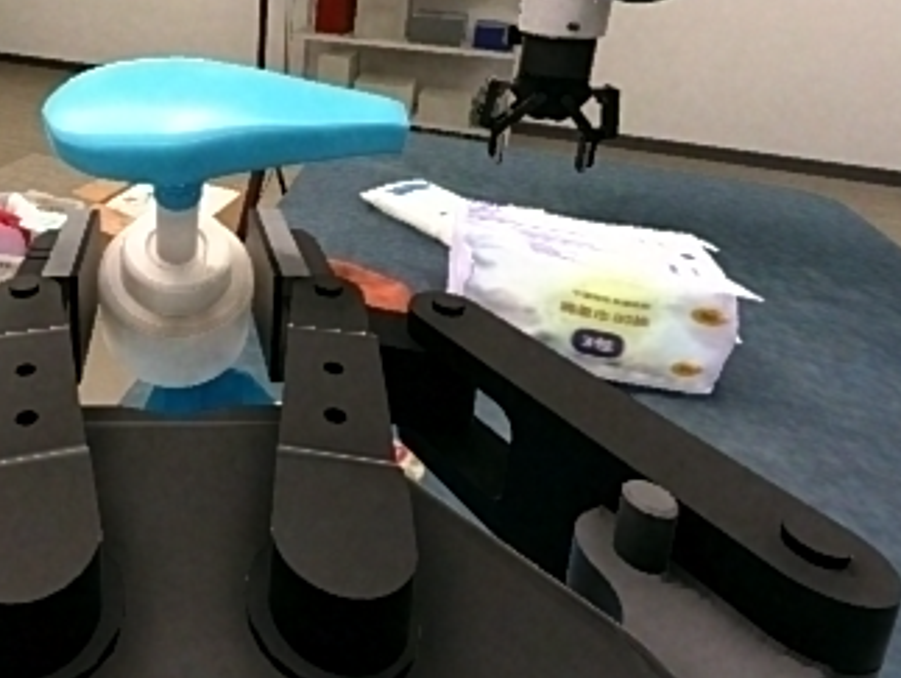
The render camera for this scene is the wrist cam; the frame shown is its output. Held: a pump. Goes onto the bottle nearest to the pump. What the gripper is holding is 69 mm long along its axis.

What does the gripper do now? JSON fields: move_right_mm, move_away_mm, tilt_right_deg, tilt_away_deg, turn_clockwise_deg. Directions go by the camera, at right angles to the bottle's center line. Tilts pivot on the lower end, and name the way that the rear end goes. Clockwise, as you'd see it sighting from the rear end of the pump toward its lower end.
{"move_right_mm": 9.1, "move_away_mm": -13.3, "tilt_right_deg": 0, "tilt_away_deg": 24, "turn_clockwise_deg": 0}
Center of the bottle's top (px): [210, 404]
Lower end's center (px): [175, 316]
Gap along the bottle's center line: 13.4 mm
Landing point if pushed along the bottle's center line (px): [173, 364]
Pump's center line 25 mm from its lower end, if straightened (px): [178, 221]
